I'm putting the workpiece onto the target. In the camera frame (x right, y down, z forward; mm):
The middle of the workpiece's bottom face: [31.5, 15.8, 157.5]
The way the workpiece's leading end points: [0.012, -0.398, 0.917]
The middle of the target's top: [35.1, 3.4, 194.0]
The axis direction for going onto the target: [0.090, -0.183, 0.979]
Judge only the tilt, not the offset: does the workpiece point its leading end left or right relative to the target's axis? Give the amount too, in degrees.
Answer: left, 4°
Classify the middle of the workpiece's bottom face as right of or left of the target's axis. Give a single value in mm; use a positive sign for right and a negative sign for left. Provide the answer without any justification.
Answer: -0.2
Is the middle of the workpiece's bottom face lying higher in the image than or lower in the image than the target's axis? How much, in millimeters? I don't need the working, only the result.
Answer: lower, 5.4 mm
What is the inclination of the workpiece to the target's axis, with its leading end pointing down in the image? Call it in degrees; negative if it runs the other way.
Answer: -13
